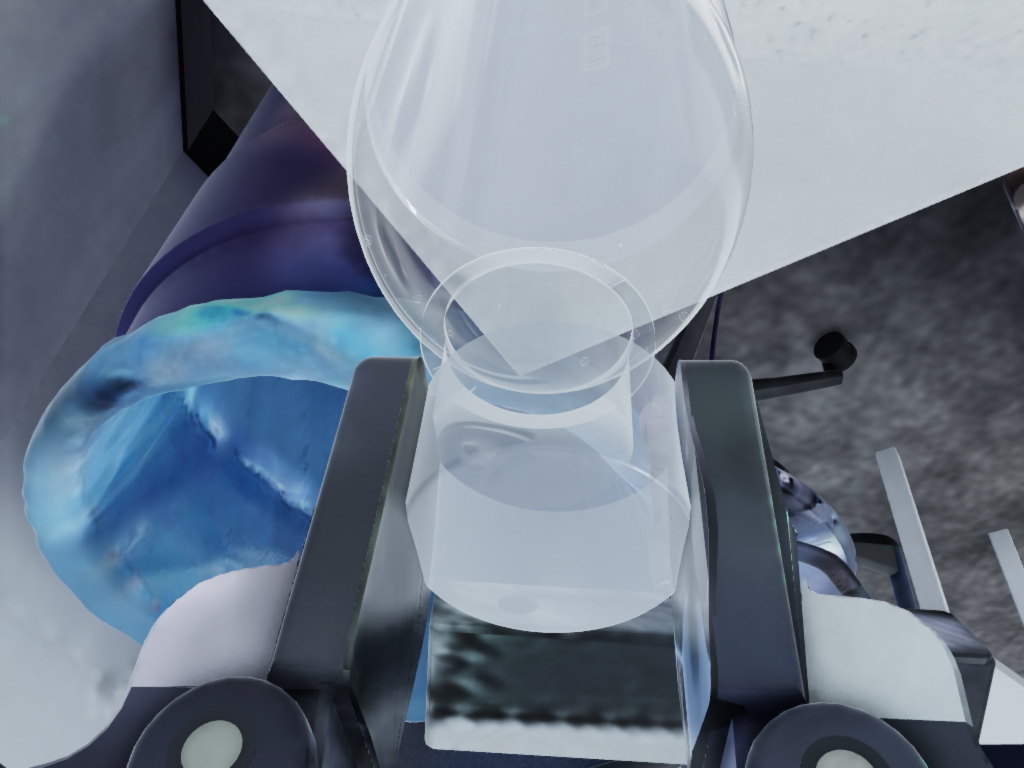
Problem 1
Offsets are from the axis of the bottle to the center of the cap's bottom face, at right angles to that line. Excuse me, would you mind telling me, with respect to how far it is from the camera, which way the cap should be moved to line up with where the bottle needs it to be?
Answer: Farther from the camera
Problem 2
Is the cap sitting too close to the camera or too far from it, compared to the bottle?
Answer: Too close
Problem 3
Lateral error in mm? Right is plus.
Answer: 2.5 mm
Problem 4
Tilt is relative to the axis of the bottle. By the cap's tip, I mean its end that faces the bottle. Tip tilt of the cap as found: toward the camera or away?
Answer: As found, the tip is tilted 3° away from the camera.
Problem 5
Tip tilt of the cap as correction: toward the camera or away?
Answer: As correction, the tip should be tilted 3° toward the camera.
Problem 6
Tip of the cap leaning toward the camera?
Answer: No
